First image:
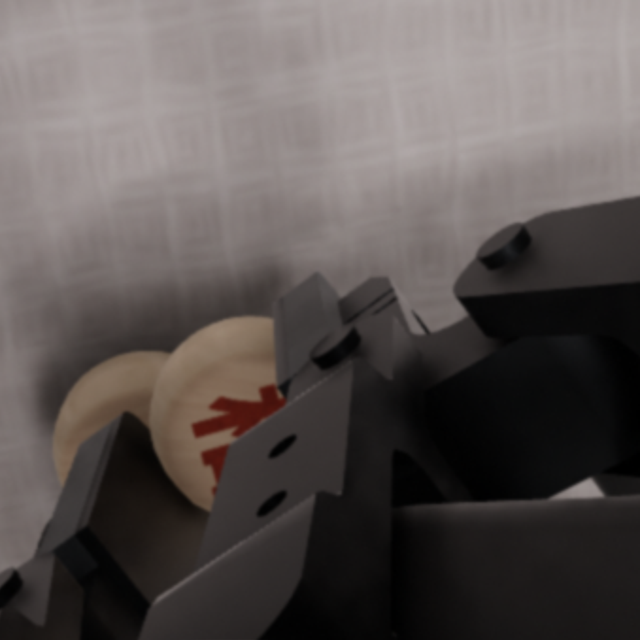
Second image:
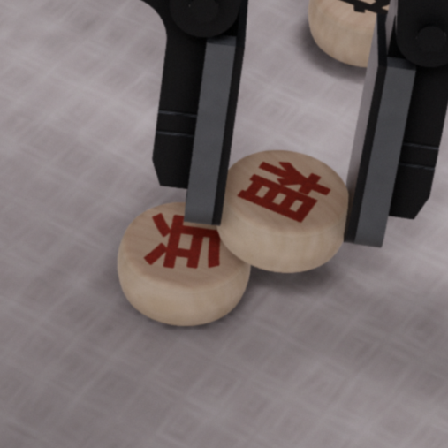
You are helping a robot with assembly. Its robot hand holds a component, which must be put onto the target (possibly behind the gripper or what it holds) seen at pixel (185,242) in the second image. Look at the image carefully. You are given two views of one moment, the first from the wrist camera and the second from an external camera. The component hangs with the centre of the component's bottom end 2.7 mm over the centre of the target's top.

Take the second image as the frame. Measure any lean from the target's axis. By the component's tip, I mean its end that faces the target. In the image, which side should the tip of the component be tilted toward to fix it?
Right

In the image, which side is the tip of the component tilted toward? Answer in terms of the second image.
Left

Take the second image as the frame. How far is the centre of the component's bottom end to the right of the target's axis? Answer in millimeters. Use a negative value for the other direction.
17

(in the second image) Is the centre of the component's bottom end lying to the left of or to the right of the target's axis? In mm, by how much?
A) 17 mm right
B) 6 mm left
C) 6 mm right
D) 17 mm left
A
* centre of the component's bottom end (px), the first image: (244, 395)
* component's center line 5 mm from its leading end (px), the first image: (249, 415)
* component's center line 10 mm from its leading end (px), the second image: (285, 191)
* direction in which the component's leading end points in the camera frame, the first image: [-0.16, -0.30, 0.94]
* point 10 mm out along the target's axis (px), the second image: (188, 203)
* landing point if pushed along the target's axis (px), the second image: (277, 243)

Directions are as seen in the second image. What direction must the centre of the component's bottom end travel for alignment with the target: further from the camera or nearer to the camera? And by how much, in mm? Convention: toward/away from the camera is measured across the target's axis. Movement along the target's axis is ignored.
nearer, 2 mm
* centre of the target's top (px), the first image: (148, 466)
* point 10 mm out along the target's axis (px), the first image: (151, 514)
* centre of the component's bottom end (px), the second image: (278, 232)
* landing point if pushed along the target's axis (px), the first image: (242, 384)

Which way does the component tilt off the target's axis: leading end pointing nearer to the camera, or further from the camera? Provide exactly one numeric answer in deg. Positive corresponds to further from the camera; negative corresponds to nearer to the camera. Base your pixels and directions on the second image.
-3

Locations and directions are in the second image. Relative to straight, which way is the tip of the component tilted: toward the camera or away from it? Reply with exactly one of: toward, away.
toward
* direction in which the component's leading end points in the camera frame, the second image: [-0.08, 0.77, 0.64]

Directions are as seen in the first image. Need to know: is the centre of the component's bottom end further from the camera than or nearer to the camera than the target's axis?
nearer
